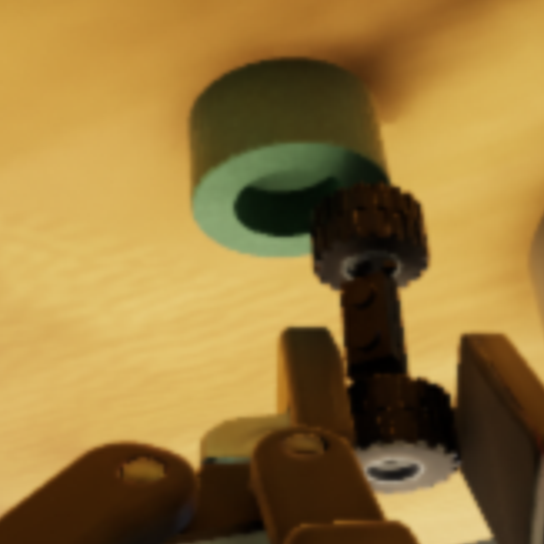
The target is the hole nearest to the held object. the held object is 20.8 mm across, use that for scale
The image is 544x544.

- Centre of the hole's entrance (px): (291, 204)
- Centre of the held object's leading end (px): (365, 214)
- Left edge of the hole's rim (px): (234, 212)
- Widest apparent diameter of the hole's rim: 117 px
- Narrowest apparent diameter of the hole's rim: 67 px
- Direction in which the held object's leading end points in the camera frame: [-0.01, -0.77, 0.64]
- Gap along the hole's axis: 4.4 mm
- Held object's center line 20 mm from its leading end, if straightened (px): (381, 310)
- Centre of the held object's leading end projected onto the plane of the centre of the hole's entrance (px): (362, 195)

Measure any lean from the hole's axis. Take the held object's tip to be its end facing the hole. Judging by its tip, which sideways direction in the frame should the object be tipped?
Left

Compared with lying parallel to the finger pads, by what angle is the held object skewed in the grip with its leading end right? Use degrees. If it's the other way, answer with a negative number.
0

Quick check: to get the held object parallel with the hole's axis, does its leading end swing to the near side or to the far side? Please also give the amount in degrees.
Near side, 2 degrees
